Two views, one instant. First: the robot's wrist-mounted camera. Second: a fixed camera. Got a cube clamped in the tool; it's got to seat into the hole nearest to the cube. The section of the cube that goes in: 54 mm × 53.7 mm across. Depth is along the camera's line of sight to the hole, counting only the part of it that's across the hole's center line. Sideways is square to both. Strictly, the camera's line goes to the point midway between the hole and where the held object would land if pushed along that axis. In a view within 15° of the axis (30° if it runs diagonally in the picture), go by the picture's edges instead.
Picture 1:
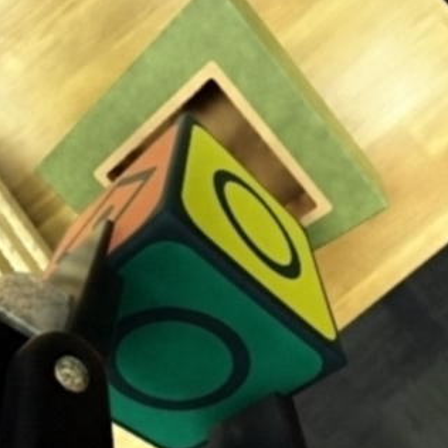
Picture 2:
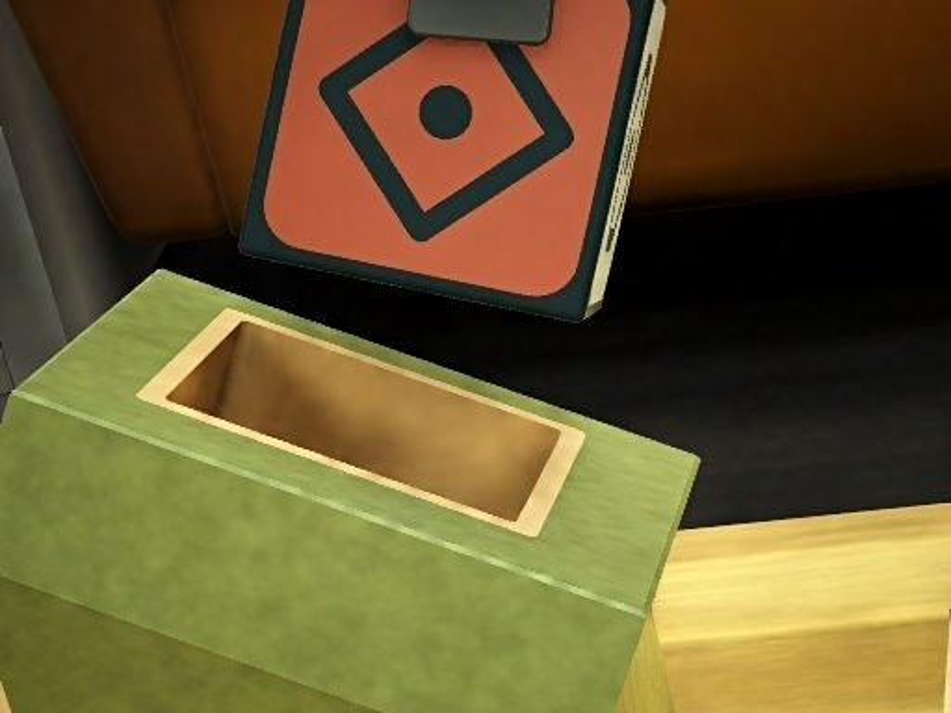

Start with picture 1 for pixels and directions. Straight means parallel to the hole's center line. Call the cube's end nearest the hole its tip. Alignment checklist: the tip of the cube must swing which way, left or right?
right
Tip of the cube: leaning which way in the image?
Left
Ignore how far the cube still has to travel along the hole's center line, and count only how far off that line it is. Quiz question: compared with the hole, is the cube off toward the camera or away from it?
Away from it
